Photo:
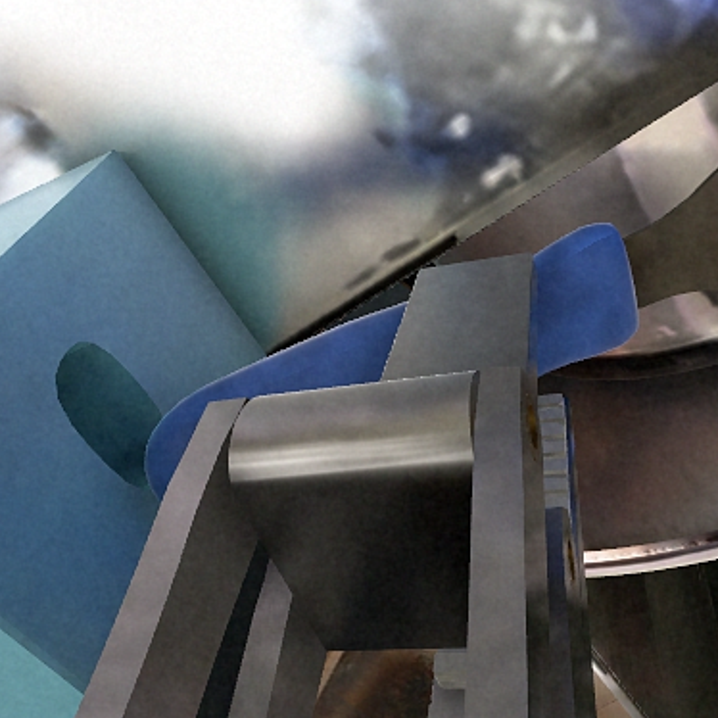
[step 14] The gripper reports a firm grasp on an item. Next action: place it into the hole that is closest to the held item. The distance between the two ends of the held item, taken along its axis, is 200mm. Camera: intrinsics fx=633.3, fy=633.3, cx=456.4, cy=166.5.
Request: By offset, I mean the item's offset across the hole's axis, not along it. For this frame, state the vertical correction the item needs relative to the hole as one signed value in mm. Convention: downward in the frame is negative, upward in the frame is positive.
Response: +16 mm
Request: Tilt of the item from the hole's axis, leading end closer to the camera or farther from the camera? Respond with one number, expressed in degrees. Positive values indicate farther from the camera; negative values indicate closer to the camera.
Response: -14
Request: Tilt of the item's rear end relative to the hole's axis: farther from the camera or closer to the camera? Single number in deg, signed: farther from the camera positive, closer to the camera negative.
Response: 14
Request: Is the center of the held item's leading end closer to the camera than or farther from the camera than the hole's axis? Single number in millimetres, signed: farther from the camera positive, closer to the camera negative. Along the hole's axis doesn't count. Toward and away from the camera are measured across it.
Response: -1
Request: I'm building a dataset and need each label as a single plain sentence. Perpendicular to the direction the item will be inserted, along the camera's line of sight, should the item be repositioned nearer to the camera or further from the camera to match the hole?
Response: It should be repositioned further from the camera.
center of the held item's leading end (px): (159, 487)
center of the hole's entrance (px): (119, 415)
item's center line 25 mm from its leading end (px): (282, 431)
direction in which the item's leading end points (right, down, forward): [-0.91, 0.36, -0.19]
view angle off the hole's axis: 55°
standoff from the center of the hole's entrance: 4 mm
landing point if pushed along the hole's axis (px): (139, 496)
